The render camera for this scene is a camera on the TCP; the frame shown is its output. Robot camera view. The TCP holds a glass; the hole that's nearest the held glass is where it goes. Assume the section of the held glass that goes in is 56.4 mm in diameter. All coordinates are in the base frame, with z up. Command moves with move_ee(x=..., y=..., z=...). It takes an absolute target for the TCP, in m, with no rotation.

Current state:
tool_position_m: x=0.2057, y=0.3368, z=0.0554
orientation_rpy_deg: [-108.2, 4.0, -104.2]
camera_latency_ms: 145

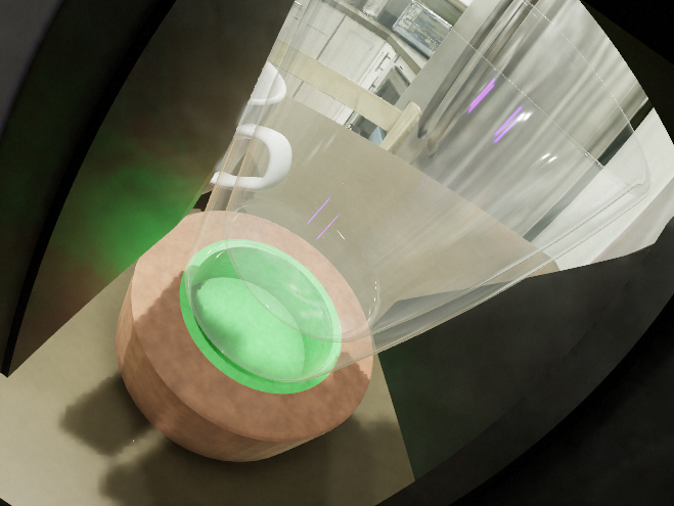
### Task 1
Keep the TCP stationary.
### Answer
move_ee(x=0.2057, y=0.3368, z=0.0554)
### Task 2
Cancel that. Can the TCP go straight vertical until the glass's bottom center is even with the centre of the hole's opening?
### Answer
move_ee(x=0.2057, y=0.3368, z=0.0281)
